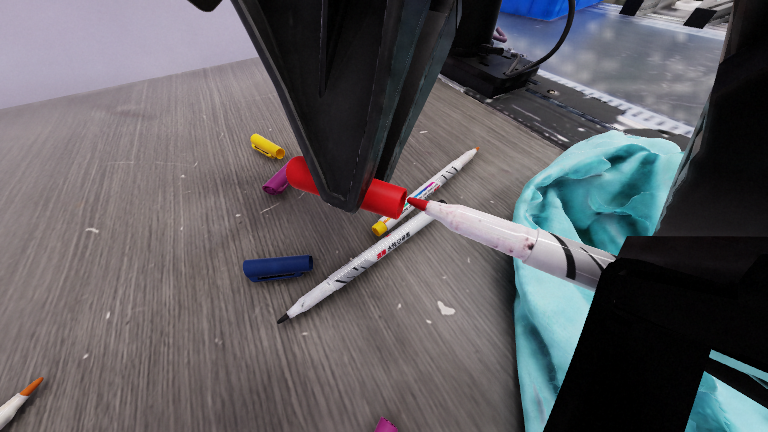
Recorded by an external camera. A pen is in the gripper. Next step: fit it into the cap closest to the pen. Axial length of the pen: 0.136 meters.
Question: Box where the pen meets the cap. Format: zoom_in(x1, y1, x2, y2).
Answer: zoom_in(350, 120, 480, 250)
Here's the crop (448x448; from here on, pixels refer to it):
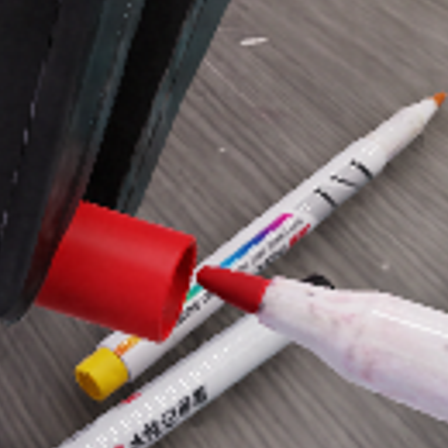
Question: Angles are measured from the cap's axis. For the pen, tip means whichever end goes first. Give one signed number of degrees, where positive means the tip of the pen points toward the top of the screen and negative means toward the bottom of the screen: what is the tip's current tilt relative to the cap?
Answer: 3.5
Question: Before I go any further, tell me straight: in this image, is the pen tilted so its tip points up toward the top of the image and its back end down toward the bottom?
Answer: Yes
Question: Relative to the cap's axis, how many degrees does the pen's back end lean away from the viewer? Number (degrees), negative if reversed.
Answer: -7.9
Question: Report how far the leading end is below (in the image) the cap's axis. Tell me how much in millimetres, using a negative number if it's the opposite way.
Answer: -2.2
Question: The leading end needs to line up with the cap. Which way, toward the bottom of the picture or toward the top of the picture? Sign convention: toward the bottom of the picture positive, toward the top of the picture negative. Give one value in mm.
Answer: 2.2
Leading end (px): x=197, y=273
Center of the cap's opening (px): x=178, y=291
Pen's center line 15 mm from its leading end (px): x=352, y=332
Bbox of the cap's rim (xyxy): [161, 245, 195, 336]
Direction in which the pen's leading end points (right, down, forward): [-0.86, -0.36, 0.37]
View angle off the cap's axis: 79.4°
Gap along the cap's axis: 1.4 mm
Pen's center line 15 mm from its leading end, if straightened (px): x=357, y=322
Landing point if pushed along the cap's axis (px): x=183, y=268
